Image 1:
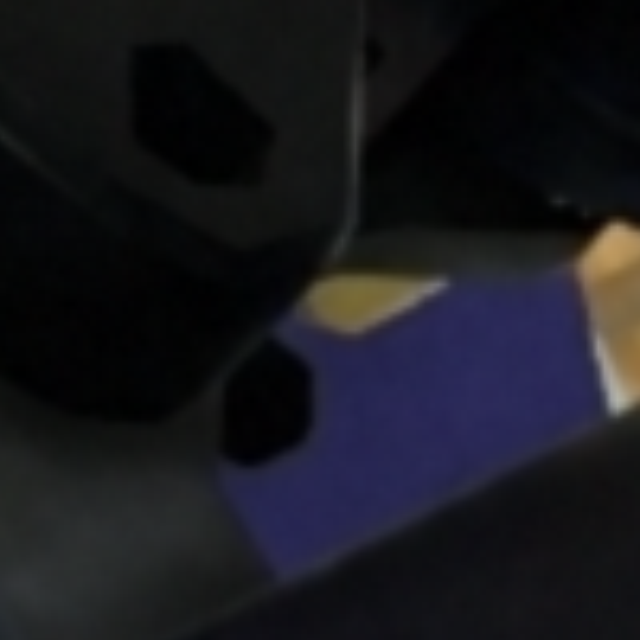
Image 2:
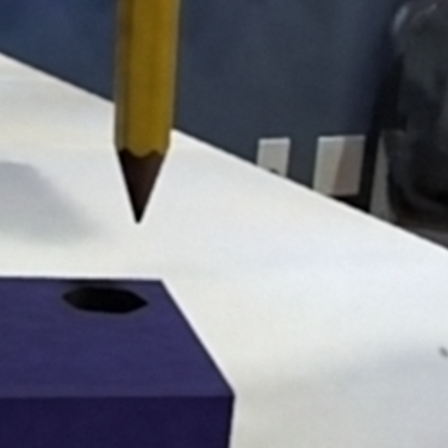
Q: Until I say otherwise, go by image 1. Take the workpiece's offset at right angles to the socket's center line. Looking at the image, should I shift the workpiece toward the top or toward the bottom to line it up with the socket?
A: Shift it toward the bottom of the image.
